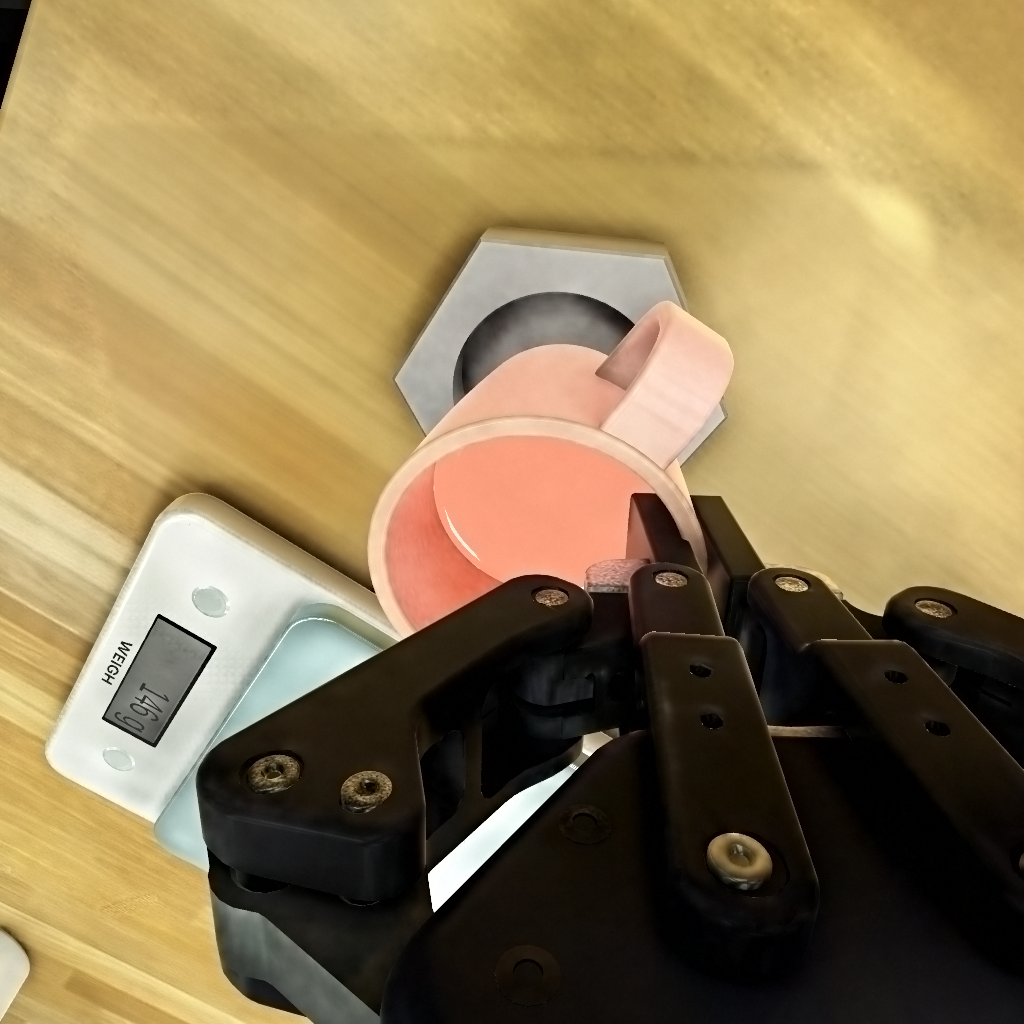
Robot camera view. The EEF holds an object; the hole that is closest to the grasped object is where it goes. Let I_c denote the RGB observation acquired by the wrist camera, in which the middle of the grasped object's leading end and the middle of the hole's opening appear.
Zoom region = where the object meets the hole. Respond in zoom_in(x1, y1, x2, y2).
zoom_in(380, 120, 870, 610)
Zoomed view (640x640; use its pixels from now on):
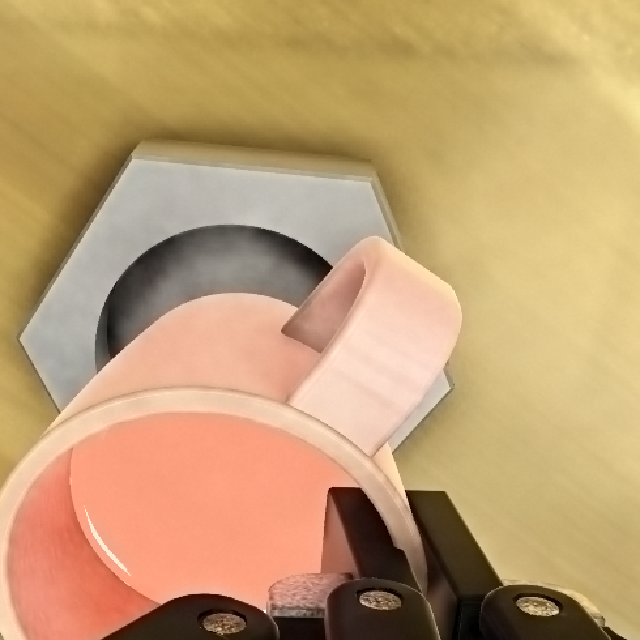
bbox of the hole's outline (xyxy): [95, 225, 371, 484]
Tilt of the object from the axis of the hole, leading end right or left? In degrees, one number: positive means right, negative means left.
0
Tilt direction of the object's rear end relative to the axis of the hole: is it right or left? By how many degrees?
0°
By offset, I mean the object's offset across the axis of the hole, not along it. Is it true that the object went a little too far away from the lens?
Yes
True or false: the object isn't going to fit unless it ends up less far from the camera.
True
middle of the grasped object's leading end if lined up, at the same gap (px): [227, 375]
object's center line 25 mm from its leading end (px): [226, 464]
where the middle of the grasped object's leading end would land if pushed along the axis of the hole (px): [241, 393]
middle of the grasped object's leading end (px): [238, 407]
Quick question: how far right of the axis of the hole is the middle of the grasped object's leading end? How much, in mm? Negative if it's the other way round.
4
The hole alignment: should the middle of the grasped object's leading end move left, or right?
left
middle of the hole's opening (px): [230, 363]
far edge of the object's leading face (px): [214, 508]
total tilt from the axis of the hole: 0°
